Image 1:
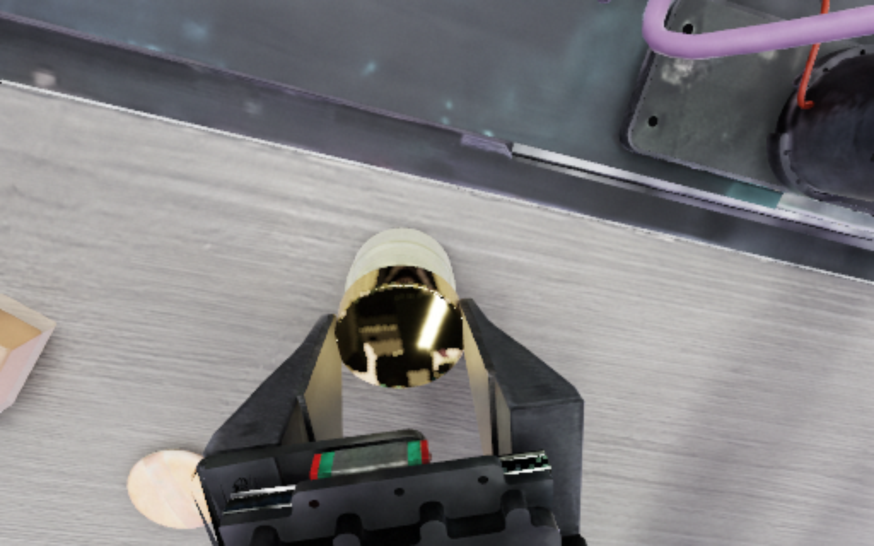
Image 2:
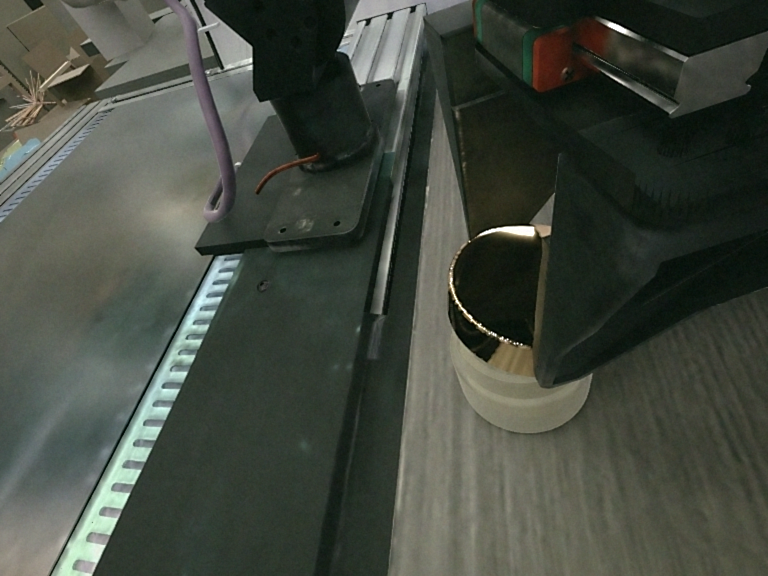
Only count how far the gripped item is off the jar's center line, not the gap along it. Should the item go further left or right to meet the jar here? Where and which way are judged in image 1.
left
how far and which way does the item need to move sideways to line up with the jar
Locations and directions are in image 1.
0.9 mm left
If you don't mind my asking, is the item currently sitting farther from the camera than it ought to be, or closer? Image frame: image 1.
farther
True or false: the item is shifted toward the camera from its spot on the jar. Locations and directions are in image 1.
False
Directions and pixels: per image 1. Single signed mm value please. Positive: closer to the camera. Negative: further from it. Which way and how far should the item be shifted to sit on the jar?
3.6
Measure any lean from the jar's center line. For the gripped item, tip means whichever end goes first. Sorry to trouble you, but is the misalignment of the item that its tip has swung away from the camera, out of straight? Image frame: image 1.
No
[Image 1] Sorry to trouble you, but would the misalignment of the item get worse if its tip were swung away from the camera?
No
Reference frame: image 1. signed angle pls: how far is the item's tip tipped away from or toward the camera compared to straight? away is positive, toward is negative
-11°
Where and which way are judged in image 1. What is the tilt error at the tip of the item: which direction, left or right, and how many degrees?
Left, 3°
